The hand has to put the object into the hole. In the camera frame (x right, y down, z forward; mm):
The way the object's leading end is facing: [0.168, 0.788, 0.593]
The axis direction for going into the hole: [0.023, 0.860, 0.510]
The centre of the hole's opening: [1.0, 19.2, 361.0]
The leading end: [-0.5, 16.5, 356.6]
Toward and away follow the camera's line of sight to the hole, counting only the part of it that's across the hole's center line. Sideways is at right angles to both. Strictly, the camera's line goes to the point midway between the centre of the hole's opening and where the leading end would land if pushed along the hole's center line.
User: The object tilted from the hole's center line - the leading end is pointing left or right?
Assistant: Right
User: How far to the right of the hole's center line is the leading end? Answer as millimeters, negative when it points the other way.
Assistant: -1.4
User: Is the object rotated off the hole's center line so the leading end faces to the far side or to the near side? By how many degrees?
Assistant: Far side, 6°
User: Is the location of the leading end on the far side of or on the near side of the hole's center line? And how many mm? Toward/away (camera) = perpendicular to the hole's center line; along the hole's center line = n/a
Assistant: Near side, 2.4 mm
